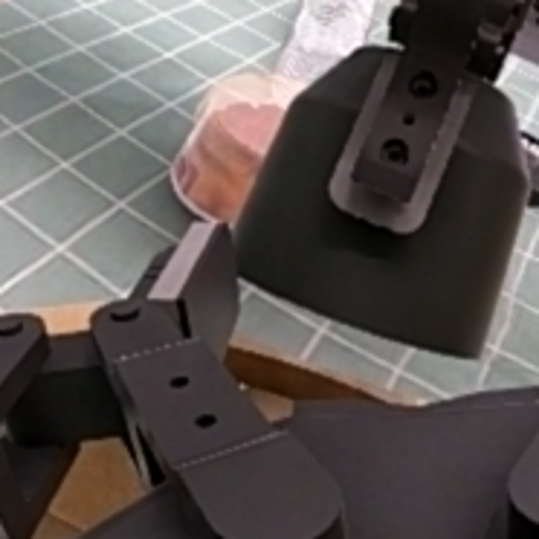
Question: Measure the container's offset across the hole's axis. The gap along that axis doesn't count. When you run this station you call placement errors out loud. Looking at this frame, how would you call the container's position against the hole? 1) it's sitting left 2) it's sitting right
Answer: 2

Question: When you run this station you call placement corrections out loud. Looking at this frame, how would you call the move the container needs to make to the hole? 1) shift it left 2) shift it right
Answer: 1

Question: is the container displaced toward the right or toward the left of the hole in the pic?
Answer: toward the right
